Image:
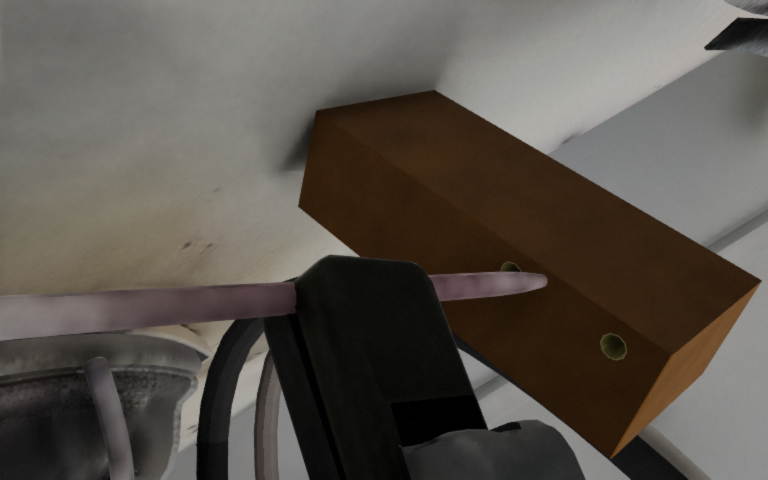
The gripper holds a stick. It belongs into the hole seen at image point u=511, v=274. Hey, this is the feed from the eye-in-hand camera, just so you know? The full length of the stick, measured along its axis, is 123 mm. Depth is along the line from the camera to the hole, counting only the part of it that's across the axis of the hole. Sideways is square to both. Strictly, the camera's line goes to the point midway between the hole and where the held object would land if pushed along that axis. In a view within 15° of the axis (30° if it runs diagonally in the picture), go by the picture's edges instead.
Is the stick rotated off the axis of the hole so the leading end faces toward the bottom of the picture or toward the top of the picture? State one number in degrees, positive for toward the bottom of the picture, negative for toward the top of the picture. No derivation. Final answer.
+13
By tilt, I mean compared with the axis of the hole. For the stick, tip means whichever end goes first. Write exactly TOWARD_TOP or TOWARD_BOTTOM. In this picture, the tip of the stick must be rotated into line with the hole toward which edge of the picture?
TOWARD_TOP
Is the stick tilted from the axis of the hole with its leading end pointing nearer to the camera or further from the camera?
further
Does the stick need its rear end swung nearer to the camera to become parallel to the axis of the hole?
no
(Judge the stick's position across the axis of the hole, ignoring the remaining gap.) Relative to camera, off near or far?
Near
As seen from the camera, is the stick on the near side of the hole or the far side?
near
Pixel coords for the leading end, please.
[541, 280]
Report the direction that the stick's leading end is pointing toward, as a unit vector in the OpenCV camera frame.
[0.70, 0.00, 0.71]
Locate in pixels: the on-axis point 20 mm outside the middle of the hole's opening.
[450, 303]
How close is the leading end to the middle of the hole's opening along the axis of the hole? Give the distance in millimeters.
5 mm
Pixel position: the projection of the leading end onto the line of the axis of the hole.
[496, 281]
